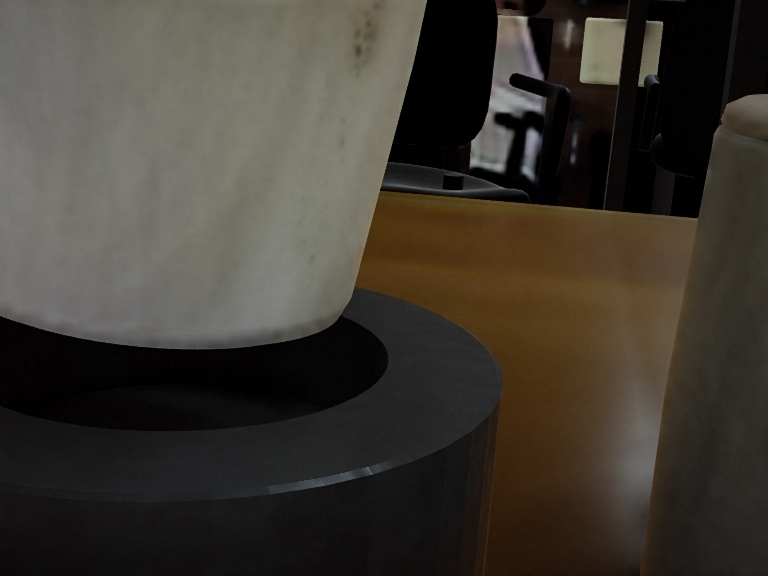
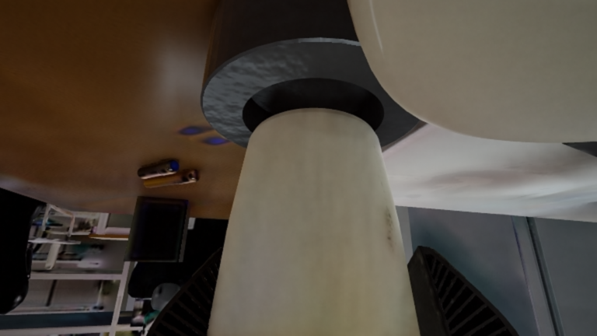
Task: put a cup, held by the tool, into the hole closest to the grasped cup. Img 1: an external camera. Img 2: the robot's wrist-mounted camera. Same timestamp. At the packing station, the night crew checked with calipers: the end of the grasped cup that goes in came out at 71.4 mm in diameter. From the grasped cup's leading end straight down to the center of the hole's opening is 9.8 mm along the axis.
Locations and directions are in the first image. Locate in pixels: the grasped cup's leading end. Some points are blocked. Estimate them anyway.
(152, 293)
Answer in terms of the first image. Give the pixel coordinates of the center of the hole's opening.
(179, 346)
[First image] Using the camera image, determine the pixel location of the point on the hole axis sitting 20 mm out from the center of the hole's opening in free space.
(180, 235)
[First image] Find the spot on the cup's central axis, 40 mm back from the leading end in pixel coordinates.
(175, 58)
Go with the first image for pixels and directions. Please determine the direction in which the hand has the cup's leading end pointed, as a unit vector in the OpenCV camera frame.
[-0.15, 0.96, 0.24]
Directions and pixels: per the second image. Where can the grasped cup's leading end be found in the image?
(313, 142)
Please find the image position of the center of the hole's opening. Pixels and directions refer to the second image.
(312, 122)
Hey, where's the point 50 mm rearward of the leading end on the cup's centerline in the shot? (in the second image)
(312, 236)
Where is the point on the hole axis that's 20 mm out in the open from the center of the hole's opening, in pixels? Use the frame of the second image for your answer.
(312, 157)
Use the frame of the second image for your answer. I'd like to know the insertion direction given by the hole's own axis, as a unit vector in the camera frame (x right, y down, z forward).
[0.02, -0.94, 0.33]
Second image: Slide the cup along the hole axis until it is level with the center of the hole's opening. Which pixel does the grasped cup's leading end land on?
(313, 126)
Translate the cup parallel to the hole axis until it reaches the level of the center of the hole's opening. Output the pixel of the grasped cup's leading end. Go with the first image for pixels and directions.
(152, 347)
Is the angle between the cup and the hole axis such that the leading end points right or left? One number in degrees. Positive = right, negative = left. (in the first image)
-5
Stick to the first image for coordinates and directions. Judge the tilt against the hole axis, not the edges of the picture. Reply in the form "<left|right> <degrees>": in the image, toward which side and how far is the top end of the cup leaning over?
right 5
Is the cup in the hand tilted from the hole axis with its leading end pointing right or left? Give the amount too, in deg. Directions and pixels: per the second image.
0 deg
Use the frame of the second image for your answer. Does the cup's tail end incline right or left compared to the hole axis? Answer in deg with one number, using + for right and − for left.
0
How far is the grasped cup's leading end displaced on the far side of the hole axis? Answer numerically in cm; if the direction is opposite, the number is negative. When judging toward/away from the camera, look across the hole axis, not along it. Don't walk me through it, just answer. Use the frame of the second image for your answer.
0.46
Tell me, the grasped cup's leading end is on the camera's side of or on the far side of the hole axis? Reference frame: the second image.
far side
